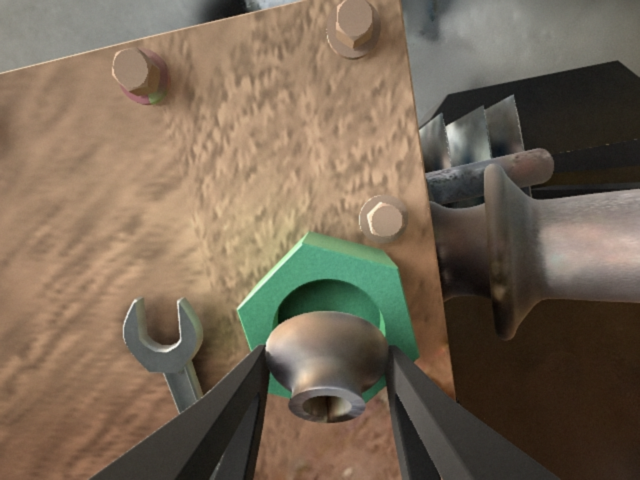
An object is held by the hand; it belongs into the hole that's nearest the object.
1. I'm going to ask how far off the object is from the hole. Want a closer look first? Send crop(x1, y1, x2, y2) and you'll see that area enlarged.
crop(180, 210, 430, 460)
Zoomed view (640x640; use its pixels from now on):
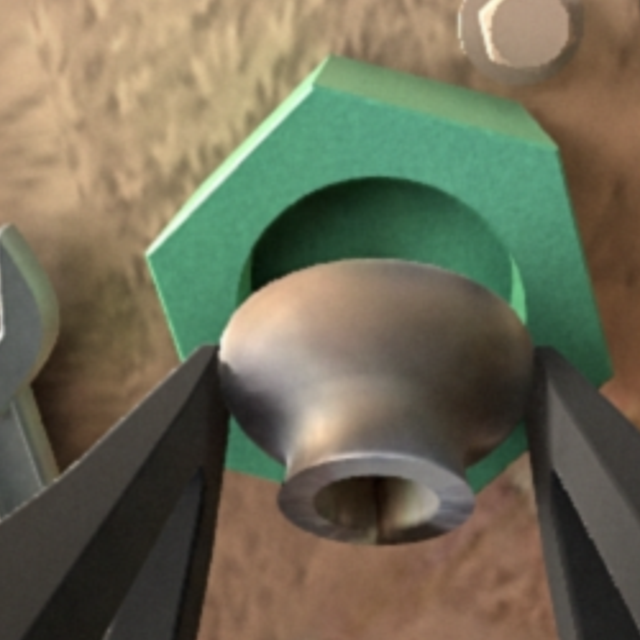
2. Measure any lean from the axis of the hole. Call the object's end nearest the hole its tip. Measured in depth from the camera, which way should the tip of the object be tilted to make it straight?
Away from the camera
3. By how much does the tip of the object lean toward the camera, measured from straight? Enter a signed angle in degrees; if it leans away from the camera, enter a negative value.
28°
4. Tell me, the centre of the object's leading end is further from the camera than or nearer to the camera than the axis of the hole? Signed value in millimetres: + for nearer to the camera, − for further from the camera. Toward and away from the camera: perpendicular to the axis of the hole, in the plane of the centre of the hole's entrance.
1
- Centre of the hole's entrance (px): (379, 316)
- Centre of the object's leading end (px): (376, 349)
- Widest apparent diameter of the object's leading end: 304 px
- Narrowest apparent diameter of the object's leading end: 175 px
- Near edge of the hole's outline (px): (384, 176)
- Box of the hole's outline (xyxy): [236, 177, 525, 447]
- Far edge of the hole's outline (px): (374, 447)
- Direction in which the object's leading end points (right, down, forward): [0.02, -0.60, 0.80]
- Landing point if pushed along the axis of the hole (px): (377, 312)
